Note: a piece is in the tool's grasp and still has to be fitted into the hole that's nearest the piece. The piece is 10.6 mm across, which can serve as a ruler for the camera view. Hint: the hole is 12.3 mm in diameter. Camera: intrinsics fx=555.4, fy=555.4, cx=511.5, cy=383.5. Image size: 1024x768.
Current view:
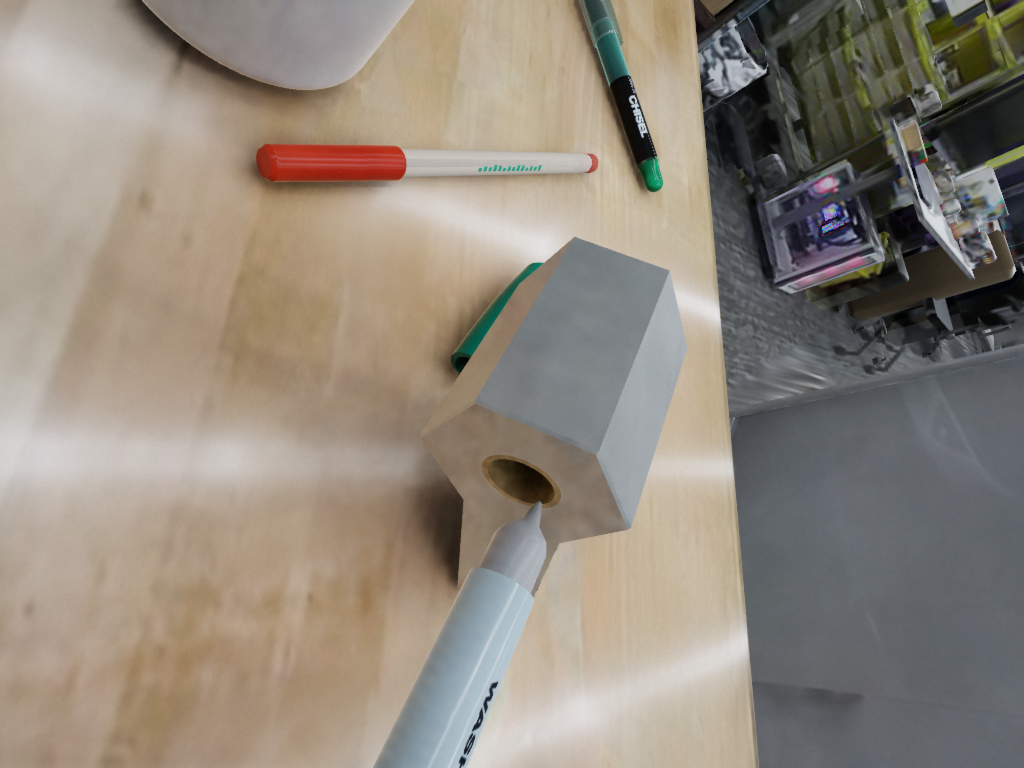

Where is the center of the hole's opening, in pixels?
(520, 482)
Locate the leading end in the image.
(539, 502)
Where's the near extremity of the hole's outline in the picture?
(527, 465)
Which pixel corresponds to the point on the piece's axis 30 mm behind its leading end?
(452, 692)
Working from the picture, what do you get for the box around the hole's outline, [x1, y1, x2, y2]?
[487, 459, 554, 504]
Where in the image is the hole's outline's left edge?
(488, 466)
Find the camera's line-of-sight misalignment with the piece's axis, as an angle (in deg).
65 deg
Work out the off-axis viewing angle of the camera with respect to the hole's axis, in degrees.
62 deg
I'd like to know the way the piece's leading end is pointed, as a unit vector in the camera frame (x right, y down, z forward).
[0.41, -0.71, 0.57]
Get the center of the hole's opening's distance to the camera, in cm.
9.6 cm
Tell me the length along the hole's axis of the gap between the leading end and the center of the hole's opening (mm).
3 mm
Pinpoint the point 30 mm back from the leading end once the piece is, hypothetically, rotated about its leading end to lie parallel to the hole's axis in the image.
(455, 692)
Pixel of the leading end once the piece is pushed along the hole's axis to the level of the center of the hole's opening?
(546, 487)
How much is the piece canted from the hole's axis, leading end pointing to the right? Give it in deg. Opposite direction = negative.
0
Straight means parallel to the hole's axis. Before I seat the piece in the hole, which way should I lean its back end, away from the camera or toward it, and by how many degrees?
Toward the camera, by 2 degrees.
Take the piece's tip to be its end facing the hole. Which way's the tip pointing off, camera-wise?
Toward the camera.
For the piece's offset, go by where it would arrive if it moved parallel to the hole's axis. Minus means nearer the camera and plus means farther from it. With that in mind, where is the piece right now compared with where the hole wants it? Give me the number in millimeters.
-2 mm
